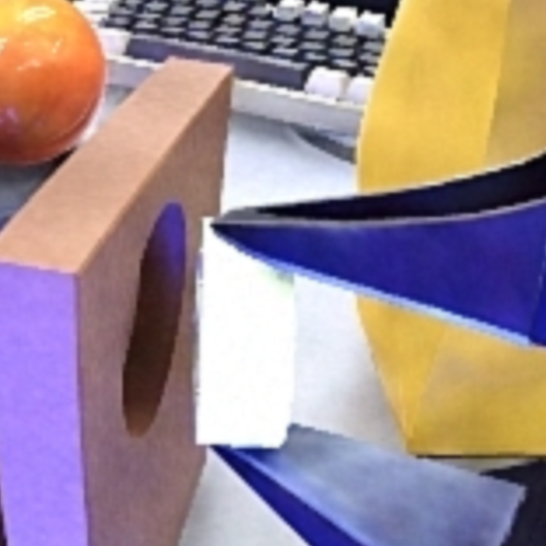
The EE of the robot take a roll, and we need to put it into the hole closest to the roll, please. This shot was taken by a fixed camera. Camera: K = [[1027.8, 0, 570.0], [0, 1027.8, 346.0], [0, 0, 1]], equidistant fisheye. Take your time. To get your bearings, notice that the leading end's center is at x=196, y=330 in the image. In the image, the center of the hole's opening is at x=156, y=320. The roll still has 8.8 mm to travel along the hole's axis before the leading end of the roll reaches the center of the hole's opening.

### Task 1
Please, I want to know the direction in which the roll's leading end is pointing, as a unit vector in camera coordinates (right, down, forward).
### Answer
[-0.92, -0.03, -0.38]
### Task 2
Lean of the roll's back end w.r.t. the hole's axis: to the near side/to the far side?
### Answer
Far side
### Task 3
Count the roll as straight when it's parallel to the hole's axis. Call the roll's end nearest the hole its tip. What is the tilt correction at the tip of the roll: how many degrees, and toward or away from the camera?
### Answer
12° away from the camera
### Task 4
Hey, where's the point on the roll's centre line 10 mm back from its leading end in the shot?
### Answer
x=244, y=331
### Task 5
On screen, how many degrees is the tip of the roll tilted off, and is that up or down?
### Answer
7°, down
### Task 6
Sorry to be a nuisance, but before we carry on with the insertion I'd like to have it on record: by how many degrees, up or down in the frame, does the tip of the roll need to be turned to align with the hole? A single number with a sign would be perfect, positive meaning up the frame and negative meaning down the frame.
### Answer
+7°
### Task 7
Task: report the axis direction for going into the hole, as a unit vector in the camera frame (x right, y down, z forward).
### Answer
[-0.97, -0.16, -0.18]
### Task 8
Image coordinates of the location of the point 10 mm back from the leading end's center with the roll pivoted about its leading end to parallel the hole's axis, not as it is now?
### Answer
x=243, y=338
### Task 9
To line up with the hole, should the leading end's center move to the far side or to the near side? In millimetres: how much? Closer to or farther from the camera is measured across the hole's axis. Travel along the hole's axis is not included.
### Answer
Hard to tell from this view: probably between 6.0 mm to the near side and 8.0 mm to the far side. A closer look or another angle would help.
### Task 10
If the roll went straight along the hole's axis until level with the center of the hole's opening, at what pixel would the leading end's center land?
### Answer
x=155, y=323
